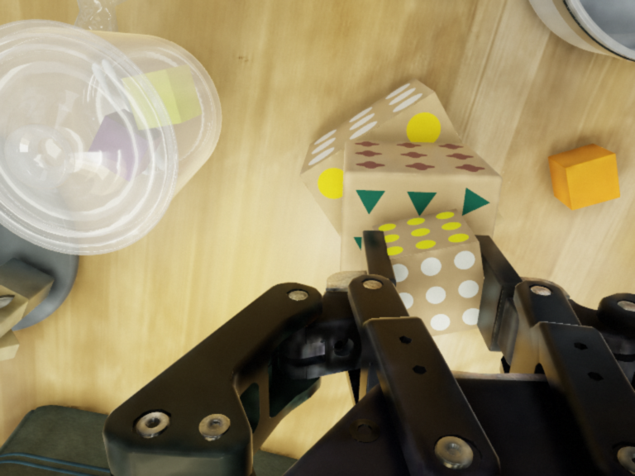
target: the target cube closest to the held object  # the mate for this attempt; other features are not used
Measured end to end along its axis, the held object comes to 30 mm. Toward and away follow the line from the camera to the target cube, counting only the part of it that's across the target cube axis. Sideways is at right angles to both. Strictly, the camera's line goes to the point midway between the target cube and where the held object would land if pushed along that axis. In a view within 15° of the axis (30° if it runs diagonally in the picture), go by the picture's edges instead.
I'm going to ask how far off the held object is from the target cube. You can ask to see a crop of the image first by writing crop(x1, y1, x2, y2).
crop(260, 126, 610, 476)
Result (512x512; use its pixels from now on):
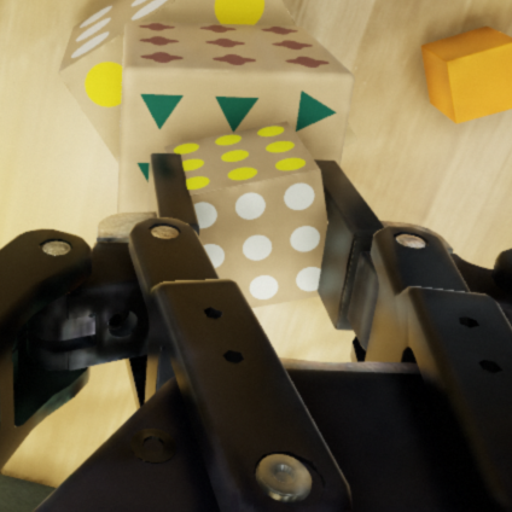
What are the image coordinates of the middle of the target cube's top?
(228, 177)
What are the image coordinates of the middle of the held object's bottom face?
(234, 188)
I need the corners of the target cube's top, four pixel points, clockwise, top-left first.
(124, 67), (357, 75), (323, 275), (116, 266)
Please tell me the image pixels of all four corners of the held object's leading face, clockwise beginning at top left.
(163, 145), (287, 120), (302, 229), (185, 251)
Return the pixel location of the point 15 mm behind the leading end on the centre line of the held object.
(244, 216)
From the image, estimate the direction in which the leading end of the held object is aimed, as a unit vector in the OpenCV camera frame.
[0.04, -0.38, 0.92]
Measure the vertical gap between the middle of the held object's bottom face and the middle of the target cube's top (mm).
1.9
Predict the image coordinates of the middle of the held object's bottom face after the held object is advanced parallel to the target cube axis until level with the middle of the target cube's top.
(233, 185)
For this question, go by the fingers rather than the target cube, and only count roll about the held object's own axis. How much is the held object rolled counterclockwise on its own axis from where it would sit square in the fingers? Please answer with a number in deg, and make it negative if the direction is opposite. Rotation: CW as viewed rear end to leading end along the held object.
14
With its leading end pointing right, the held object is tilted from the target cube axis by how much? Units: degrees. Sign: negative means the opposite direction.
-1
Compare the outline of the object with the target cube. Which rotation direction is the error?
Counterclockwise
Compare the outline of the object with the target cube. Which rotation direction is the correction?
Clockwise
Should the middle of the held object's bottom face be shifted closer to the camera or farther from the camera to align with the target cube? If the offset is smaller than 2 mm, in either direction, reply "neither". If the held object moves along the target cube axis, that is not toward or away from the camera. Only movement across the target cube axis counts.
Closer
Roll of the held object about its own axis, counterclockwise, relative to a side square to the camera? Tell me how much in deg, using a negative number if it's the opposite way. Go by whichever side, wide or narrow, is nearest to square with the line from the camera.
-10
